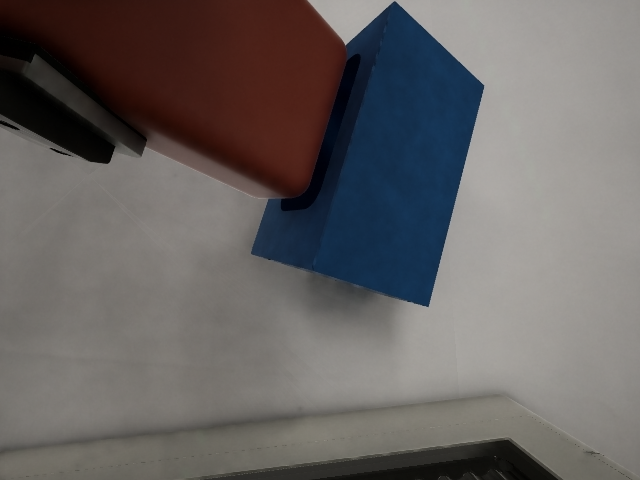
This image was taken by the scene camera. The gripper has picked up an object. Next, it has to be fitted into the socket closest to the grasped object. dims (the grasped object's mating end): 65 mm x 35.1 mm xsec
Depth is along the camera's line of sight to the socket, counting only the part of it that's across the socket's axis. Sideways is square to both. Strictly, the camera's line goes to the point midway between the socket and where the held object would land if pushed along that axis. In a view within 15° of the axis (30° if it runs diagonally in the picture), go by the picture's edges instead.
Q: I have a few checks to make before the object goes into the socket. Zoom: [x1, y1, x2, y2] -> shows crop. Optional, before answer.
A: [60, 0, 430, 370]
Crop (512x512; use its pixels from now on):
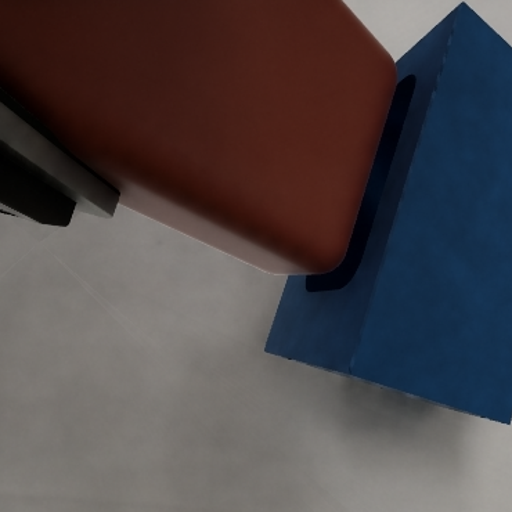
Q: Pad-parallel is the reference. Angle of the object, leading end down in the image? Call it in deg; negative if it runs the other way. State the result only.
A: -1
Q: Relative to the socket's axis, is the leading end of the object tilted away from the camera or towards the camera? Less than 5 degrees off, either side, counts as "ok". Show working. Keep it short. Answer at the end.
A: If it were straight, the object would be seen about 72° from end-on
It's seen about 60° from end-on
Its back end leans 72 - 60 = 12° towards the camera, so its leading end points away from the camera
Answer: Away
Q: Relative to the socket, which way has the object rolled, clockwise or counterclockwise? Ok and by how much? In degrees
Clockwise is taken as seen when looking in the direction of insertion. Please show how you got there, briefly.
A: Across its leading end, its midline runs from (313, 272) to (368, 94)
Matched to the socket, that would run from (311, 272) to (370, 93)
So it's rolled about 1° counterclockwise
Answer: Counterclockwise, 1 degree
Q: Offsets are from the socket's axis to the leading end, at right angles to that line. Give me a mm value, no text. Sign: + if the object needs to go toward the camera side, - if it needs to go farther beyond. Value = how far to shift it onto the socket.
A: -5.1
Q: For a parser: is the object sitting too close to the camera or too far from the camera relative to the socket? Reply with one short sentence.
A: It is too close to the camera.
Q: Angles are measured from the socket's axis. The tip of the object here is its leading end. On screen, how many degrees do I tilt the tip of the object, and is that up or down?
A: 6°, up
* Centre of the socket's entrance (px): (355, 188)
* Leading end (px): (341, 180)
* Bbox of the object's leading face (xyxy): [285, 77, 403, 273]
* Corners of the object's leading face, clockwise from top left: (338, 107), (403, 77), (345, 271), (285, 273)
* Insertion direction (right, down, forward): [0.82, 0.31, 0.47]
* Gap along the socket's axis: 6.9 mm
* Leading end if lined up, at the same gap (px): (336, 178)
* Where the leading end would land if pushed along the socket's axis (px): (361, 191)
